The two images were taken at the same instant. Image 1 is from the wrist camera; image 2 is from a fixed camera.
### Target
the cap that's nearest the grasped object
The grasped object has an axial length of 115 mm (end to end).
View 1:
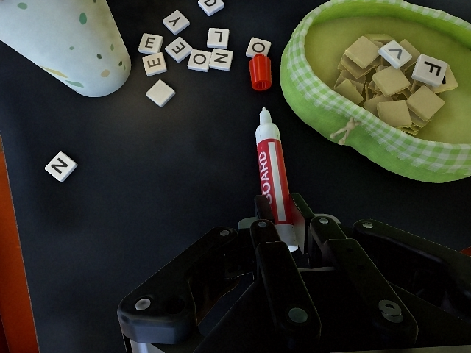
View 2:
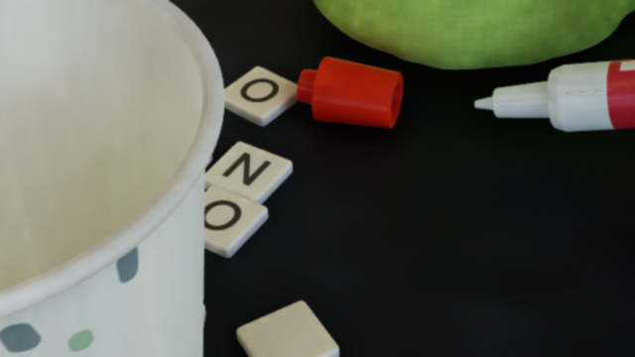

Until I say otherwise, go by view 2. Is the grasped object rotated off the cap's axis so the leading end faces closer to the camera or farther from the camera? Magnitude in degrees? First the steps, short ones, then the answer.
If it were straight, the grasped object would be seen about 82° from end-on
It's seen about 72° from end-on
Its back end leans 82 - 72 = 10° closer to the camera, so its leading end points farther from the camera
Answer: farther, 10°
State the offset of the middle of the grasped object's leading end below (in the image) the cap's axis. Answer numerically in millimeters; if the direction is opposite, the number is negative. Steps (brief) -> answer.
Leading end at (475, 104), cap at (396, 100)
Gap along the axis ≈ 22.7 mm
Pushed straight in, it lands at (395, 91)
Its miss has a component of 8.6 px up in the image
Scale that way ≈ 3.55 px/mm
Offset = 8.6 / 3.55 = 2.4 mm
Answer: -2.4
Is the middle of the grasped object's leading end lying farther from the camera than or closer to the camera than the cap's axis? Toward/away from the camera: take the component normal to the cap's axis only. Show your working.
View 2: leading end at (475, 104), cap at (396, 100)
View 1: leading end at (263, 107), cap at (261, 85)
Let g be the gap along the axis, d the offset away from view 2's camera, and s the offset downward in view 2
s ≈ -2.4 mm
In view 2 it looks 21.7 mm out along the axis: 0.98 g + 0.2 d = 21.7
In view 1 it looks 0.0 mm across the axis (right is positive): 0.69 d - 0.72 s = 0.0
Solving: g = 22.7 mm, d = -2.5 mm
Answer: closer
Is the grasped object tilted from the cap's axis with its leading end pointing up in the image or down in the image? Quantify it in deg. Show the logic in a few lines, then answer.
Leading end at (475, 104)
30 mm back along its center line: (583, 97)
If it were straight, that would be at (584, 121)
The difference has a component of 23.9 px up in the image
At about 3.75 px/mm, that's 23.9 / 3.75 = 6.4 mm
Its back end leans asin(6.4 / 30) = 12° that way, so its leading end points down in the image
Answer: down, 12°
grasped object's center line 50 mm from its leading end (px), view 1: (270, 159)
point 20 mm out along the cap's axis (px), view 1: (263, 107)
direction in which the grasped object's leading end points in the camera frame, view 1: [-0.05, -0.87, 0.49]
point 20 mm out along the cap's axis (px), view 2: (465, 111)
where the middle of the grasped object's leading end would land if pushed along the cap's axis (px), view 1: (261, 83)
